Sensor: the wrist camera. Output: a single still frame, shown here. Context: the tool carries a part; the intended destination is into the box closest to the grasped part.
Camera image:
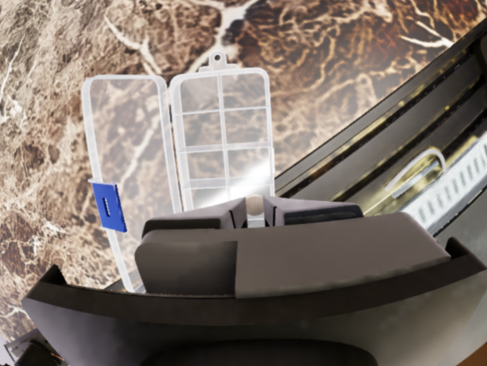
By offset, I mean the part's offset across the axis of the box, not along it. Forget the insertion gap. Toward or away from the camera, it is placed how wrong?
Too far away from the camera
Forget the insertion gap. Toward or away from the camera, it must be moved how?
Toward the camera
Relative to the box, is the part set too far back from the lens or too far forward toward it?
Too far back from the lens, 10 mm.
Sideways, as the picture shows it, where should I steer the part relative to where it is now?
Further left
